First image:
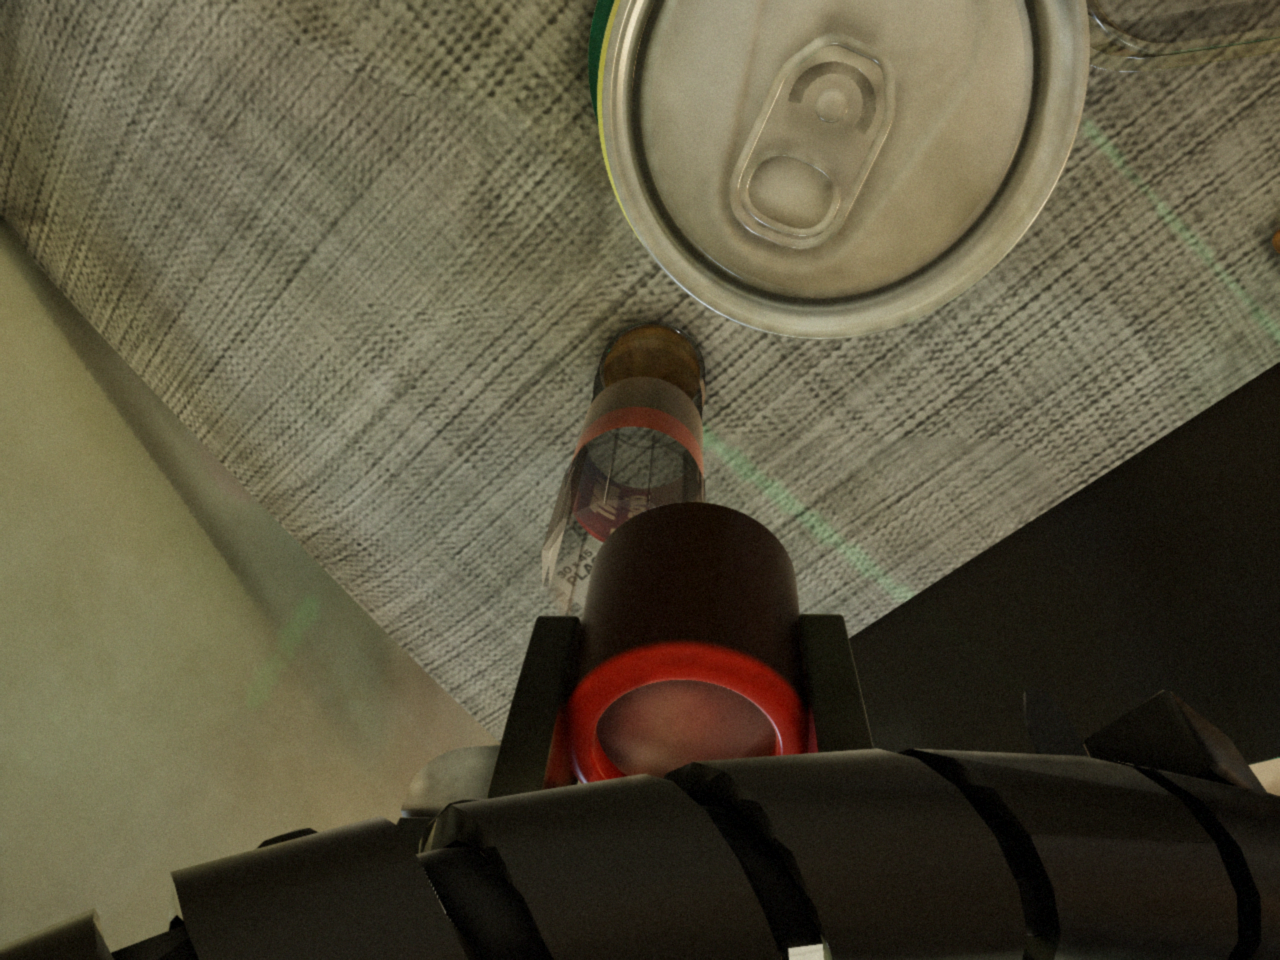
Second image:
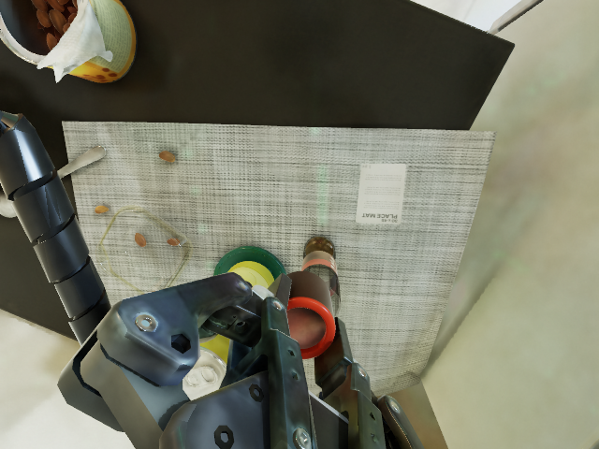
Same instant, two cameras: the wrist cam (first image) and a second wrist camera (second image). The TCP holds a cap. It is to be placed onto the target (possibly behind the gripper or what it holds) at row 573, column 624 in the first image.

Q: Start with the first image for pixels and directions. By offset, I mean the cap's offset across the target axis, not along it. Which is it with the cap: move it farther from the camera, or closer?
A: Move it farther from the camera, 1 mm.
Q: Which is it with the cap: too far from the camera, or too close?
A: Too close to the camera, 1 mm.
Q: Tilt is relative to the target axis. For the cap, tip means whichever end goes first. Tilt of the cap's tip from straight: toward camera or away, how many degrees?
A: Toward, 4°
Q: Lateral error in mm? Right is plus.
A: 13 mm
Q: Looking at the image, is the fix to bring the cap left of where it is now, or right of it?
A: The fix is to bring it left.
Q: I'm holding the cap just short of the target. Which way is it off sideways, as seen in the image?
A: Right.
